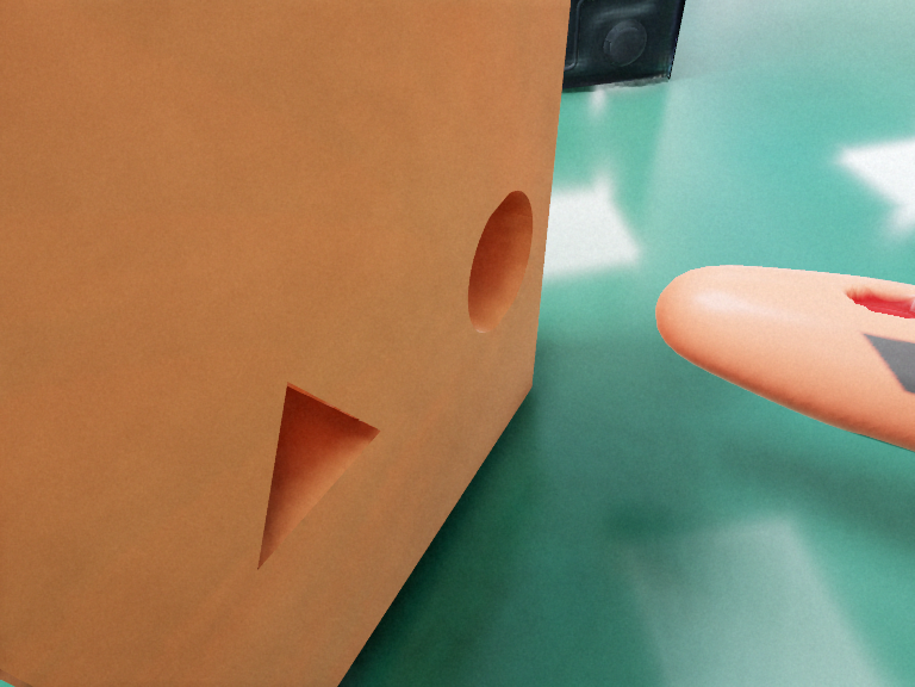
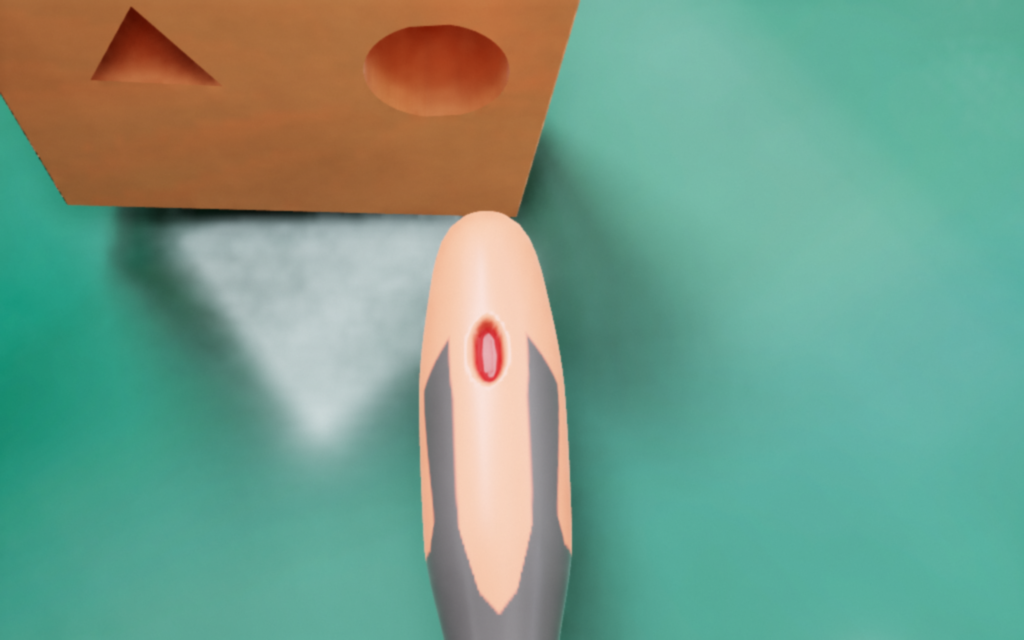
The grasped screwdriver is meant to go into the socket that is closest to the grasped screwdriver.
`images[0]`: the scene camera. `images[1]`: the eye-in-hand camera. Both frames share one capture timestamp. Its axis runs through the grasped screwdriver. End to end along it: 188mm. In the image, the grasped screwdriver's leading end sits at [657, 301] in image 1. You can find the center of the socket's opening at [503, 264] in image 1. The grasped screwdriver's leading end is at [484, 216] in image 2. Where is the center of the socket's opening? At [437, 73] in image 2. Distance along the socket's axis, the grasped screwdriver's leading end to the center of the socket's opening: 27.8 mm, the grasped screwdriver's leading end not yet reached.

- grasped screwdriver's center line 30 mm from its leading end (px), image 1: [849, 352]
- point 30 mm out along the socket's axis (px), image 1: [665, 308]
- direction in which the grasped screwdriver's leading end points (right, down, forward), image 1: [-0.86, -0.30, 0.40]
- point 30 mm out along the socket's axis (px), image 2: [439, 213]
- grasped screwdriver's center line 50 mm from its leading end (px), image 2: [496, 488]
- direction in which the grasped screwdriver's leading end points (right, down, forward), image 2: [-0.05, -0.92, 0.39]
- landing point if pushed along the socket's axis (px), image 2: [479, 91]
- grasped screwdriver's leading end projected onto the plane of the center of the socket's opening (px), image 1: [520, 264]
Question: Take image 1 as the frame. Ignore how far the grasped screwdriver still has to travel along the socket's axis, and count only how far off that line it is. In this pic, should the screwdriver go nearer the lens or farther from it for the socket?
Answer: Nearer
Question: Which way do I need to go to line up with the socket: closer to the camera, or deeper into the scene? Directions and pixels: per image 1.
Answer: Closer to the camera.
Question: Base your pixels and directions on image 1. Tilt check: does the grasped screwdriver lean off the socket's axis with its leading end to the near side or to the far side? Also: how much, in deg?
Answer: 0°
